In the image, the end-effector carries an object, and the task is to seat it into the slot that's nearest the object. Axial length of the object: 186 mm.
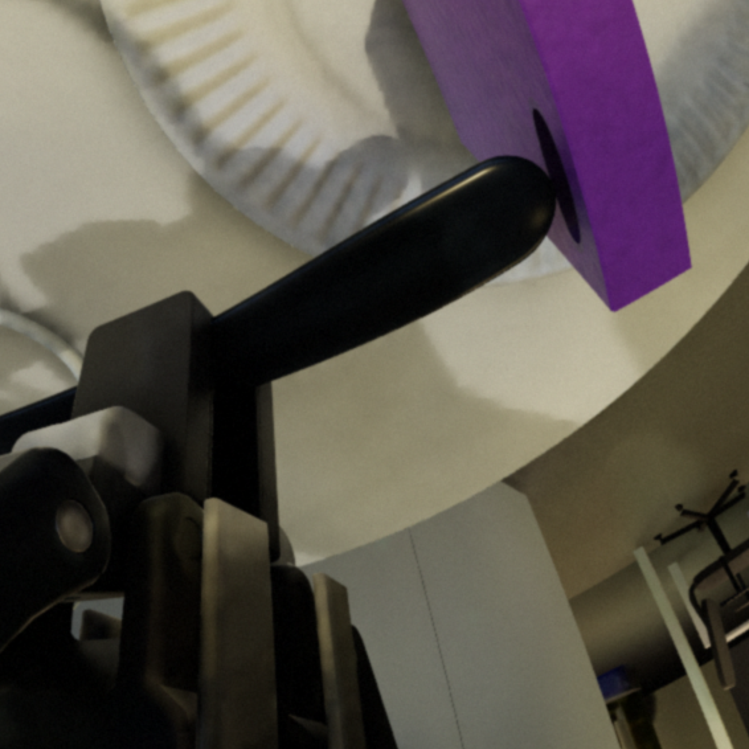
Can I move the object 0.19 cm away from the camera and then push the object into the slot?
No. That move goes the wrong way. Tilt the object's rear end 5 degrees up in the image, pivoting on its leading end. Shift the object 0.19 cm toward the camera. Then guide it straight in.
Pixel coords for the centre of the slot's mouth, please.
x=558, y=179
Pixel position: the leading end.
x=550, y=183
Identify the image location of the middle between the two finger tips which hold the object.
x=182, y=353
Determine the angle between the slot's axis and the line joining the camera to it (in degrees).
75 degrees
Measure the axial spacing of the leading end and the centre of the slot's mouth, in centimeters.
0.09 cm
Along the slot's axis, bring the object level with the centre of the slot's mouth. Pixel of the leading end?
x=555, y=180
